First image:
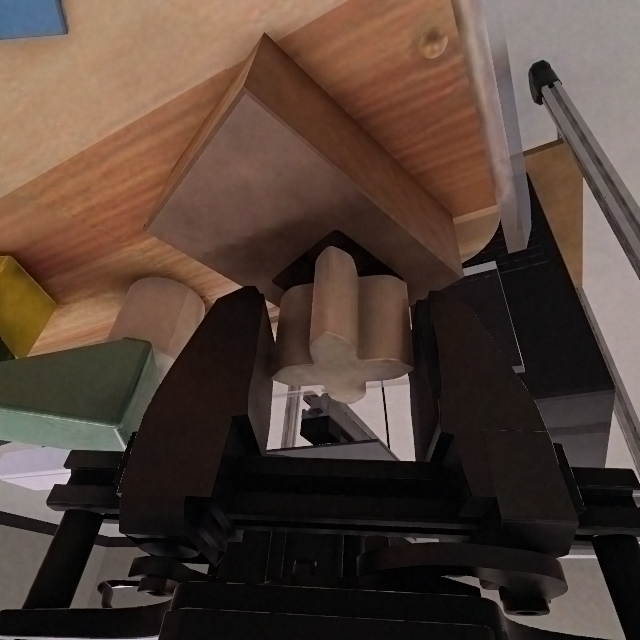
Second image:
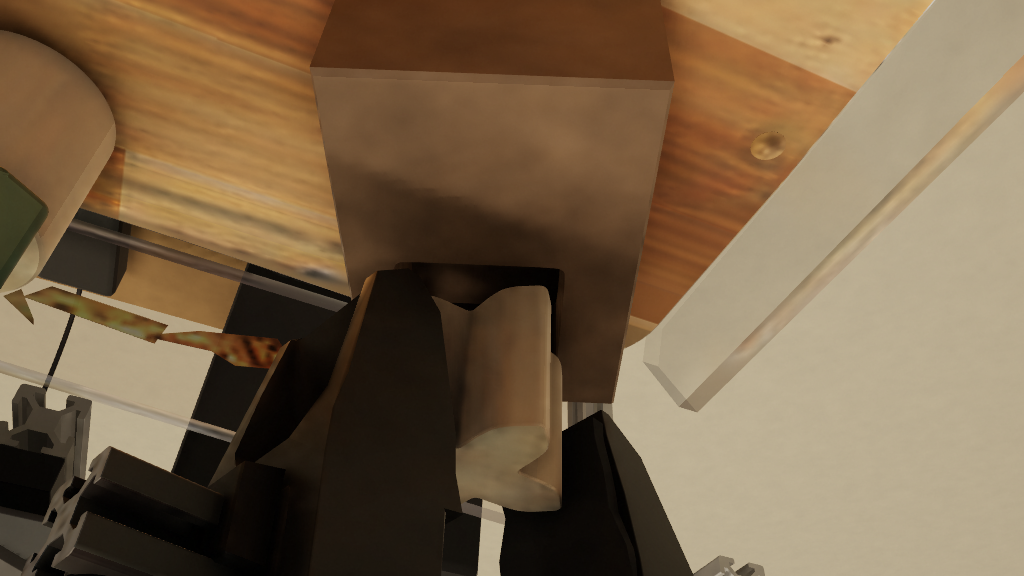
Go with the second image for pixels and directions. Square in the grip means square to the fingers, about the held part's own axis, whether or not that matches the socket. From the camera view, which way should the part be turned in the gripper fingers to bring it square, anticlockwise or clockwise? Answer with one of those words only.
anticlockwise

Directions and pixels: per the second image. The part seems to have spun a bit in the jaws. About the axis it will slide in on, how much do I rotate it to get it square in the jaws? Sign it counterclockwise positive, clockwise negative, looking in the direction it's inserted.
34.8°

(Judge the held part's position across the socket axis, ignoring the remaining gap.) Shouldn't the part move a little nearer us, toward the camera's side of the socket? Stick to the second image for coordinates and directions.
Yes

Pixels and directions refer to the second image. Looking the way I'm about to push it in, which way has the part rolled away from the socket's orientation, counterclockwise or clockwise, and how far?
Counterclockwise, 9.3°.

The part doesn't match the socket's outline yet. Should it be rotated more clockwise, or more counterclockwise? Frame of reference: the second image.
It should be rotated more clockwise.
